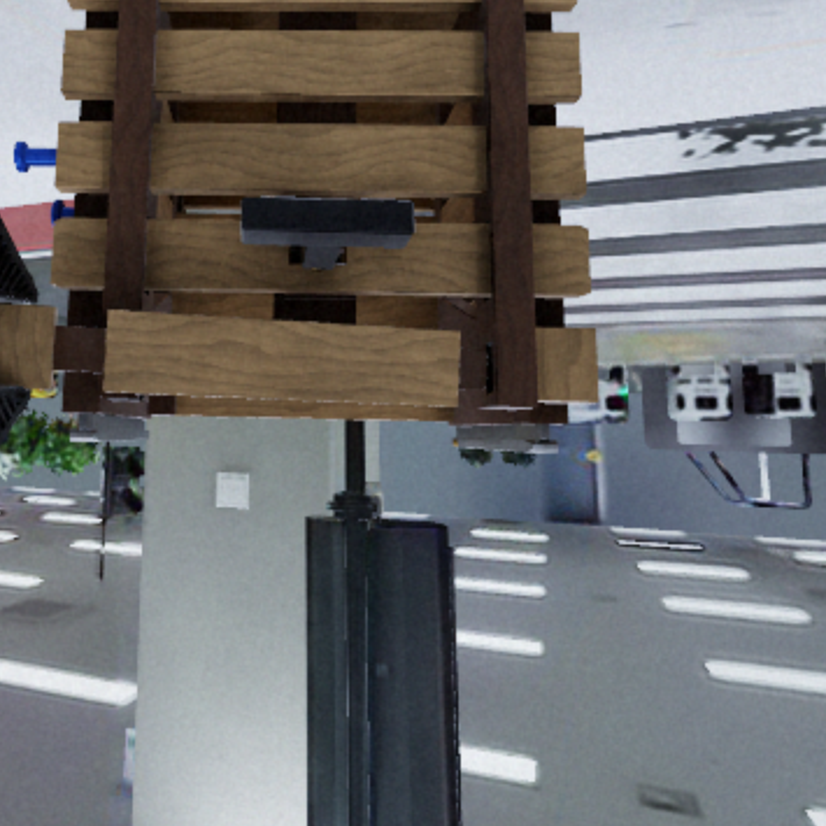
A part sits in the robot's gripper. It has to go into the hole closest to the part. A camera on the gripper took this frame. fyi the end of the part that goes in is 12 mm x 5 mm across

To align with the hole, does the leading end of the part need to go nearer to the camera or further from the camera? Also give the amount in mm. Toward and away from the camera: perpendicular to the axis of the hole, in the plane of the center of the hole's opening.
Can't tell exactly from this view: probably between 1.0 mm further and 11.0 mm further. A closer look or another angle would help.
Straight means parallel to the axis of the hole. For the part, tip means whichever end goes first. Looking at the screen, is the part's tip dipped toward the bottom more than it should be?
Yes
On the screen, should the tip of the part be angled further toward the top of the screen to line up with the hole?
Yes
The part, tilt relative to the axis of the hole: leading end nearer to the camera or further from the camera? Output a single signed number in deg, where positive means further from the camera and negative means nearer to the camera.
12
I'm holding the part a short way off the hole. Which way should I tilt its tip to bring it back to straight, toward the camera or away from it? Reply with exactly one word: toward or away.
toward
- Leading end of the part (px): (484, 370)
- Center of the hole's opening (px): (489, 368)
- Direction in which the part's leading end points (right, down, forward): [0.98, 0.06, 0.18]
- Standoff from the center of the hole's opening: 2.1 mm
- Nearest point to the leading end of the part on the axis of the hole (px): (482, 368)
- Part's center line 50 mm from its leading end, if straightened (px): (316, 366)
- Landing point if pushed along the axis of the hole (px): (491, 370)
